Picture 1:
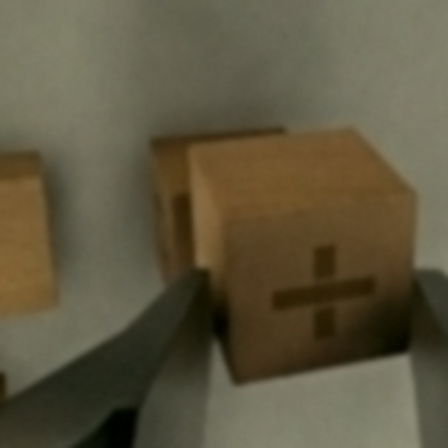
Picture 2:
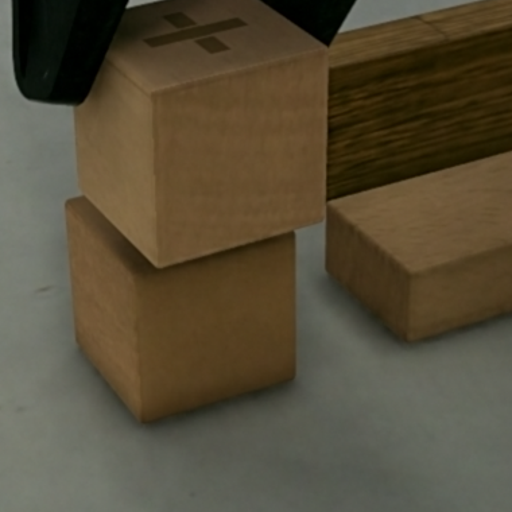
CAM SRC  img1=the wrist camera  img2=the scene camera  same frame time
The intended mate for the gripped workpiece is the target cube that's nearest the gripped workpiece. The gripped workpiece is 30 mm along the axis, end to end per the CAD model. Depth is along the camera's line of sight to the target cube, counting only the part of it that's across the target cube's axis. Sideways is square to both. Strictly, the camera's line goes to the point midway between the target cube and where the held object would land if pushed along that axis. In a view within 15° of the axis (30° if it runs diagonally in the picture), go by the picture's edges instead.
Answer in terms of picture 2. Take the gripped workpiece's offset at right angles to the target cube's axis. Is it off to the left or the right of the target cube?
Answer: right

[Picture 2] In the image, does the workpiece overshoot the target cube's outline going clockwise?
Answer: No.

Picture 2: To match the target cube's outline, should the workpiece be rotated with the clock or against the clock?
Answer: with

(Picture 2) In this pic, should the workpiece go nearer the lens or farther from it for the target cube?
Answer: Farther
